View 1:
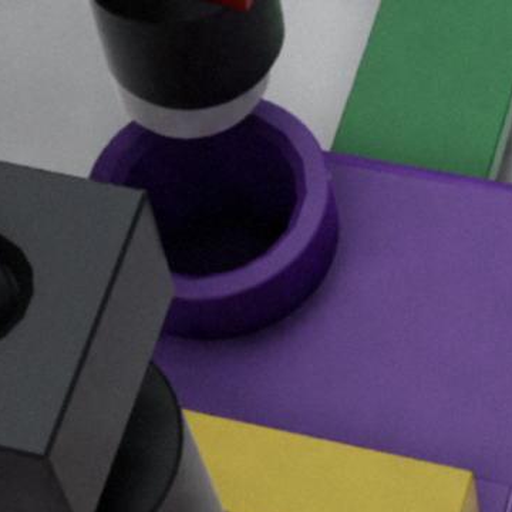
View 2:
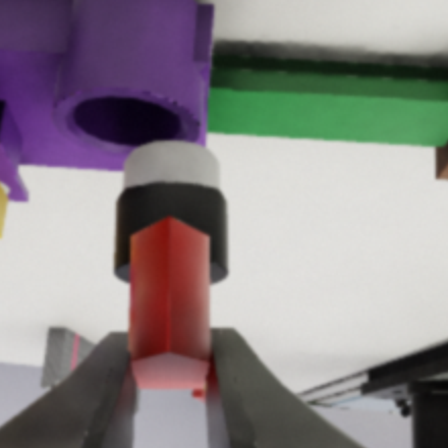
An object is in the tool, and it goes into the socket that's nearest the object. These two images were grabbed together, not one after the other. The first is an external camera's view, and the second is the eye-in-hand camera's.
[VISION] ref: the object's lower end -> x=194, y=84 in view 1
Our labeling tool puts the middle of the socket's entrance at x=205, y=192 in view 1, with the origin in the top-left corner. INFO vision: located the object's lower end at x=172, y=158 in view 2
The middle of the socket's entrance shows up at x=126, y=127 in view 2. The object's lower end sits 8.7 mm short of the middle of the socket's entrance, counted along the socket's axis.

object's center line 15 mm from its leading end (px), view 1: x=177, y=9
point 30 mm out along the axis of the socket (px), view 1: x=162, y=59
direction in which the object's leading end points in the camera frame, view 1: [0.07, 0.54, 0.84]
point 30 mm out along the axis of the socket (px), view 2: x=112, y=253
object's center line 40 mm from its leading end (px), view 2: x=170, y=341
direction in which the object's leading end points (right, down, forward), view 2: [0.01, -0.95, 0.33]
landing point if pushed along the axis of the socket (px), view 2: x=175, y=123
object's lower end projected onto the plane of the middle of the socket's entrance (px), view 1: x=206, y=122
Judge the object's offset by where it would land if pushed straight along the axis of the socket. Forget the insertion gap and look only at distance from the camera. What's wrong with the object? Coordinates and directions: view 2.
Too close to the camera.
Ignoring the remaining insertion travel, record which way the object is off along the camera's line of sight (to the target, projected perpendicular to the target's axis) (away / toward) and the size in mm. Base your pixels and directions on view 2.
Toward, 4.6 mm
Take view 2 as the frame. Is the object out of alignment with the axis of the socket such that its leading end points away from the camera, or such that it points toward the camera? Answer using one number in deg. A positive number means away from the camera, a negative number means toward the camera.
0
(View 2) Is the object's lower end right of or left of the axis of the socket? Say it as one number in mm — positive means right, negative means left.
10.8
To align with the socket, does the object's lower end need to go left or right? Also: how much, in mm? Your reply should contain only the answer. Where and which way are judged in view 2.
left, 10.8 mm
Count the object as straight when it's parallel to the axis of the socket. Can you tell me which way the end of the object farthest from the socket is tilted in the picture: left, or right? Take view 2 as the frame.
Right
